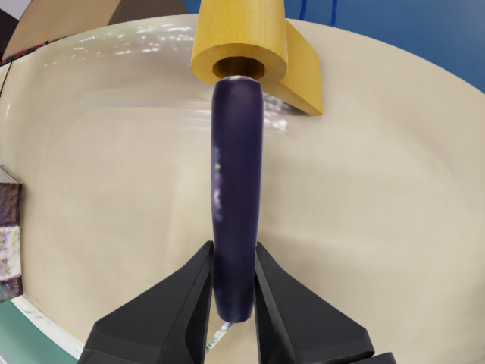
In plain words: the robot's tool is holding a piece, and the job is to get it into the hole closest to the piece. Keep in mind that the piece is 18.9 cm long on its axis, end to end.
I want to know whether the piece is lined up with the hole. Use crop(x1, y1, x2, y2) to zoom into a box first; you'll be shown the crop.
crop(60, 0, 320, 260)
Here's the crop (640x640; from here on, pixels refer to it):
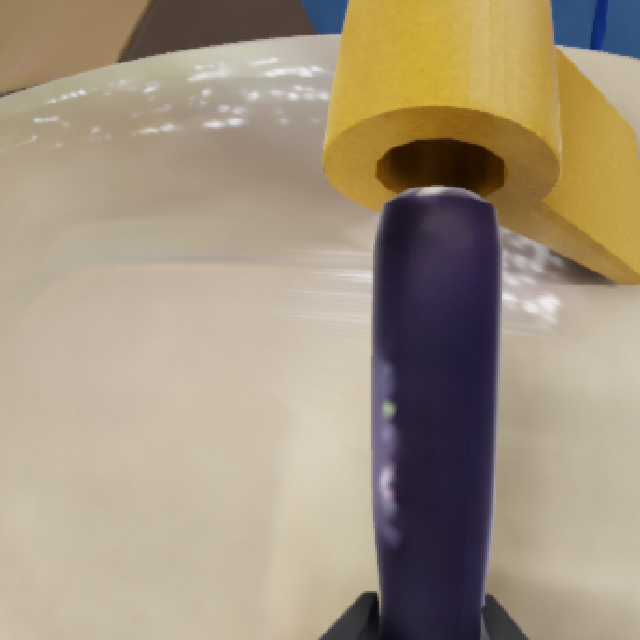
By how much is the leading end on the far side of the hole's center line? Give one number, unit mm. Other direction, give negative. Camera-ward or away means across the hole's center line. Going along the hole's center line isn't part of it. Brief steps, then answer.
Leading end at [439, 195], hole at [441, 174]
Gap along the axis ≈ 6.6 mm
Pushed straight in, it lands at [441, 163]
Its miss has a component of 10.4 px to the near side
Scale that way ≈ 2.7 px/mm
Offset = 10.4 / 2.7 = 3.9 mm
Final answer: -3.9
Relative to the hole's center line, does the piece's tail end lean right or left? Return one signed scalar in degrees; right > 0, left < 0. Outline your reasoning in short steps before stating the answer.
Leading end at [439, 195]
50 mm back along its center line: [430, 478]
If it were straight, that would be at [427, 489]
The difference has a component of 2.9 px right
At about 5.93 px/mm, that's 2.9 / 5.93 = 0.5 mm
Its tail end leans asin(0.5 / 50) = 1° that way, so its leading end points left
Final answer: +1
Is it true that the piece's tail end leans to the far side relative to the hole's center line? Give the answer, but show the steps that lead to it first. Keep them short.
If it were straight, the piece would be seen about 62° from end-on
It's seen about 76° from end-on
Its tail end leans 76 - 62 = 14° to the far side, so its leading end points to the near side
Final answer: Yes
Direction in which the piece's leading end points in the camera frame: [0.03, -0.98, -0.21]
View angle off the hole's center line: 60°
